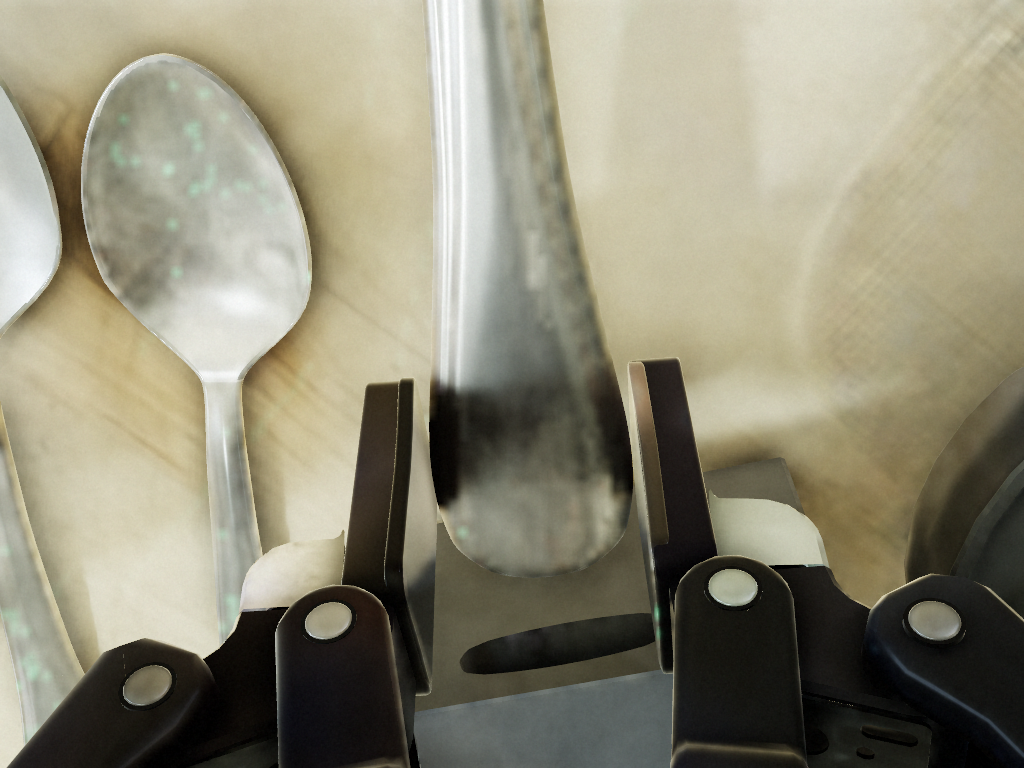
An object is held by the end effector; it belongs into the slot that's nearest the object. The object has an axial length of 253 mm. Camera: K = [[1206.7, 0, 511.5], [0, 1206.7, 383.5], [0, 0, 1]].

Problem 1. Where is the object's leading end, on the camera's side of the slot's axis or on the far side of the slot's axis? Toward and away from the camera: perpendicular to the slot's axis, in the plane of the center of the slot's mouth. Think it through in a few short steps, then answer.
Leading end at (542, 574), slot at (563, 643)
Gap along the axis ≈ 10.8 mm
Pushed straight in, it lands at (559, 635)
Its miss has a component of 8.6 px away from the camera
Scale that way ≈ 3.82 px/mm
Offset = 8.6 / 3.82 = 2.3 mm
Final answer: Far side
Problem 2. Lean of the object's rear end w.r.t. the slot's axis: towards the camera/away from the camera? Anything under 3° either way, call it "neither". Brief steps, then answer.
If it were straight, the object would be seen about 60° from end-on
It's seen about 55° from end-on
Its rear end leans 60 - 55 = 5° towards the camera, so its leading end points away from the camera
Final answer: Towards
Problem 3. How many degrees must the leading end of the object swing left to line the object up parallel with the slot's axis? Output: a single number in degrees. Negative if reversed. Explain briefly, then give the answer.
Leading end at (542, 574)
50 mm back along its center line: (509, 249)
If it were straight, that would be at (454, 249)
The difference has a component of 52.1 px right
At about 7.8 px/mm, that's 52.1 / 7.8 = 6.7 mm
Its rear end leans asin(6.7 / 50) = 8° that way, so its leading end points left
Final answer: -8
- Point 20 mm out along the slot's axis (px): (532, 526)
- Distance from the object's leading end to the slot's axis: 2.3 mm
